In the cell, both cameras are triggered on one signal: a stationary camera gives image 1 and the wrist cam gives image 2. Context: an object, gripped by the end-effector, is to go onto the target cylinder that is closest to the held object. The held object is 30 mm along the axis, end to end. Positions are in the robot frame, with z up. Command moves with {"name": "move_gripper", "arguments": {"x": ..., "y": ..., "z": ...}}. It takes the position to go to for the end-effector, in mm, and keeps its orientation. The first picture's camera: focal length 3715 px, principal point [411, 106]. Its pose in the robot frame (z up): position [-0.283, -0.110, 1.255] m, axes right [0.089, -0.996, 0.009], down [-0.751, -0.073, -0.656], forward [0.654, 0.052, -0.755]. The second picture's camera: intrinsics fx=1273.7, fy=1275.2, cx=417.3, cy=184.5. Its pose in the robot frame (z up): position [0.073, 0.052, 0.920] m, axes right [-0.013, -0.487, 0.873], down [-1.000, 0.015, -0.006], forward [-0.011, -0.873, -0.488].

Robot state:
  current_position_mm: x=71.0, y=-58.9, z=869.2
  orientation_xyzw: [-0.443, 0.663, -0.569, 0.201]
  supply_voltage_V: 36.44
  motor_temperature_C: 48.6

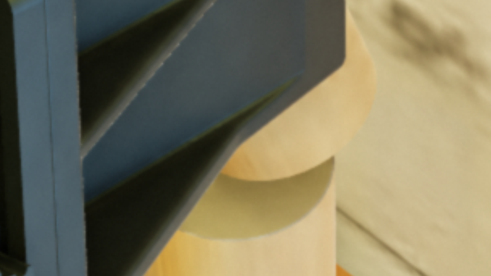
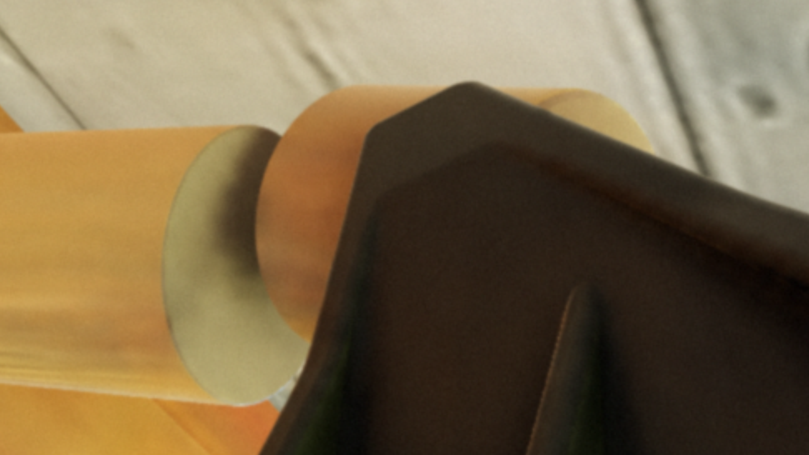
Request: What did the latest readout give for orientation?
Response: [-0.443, 0.663, -0.569, 0.201]
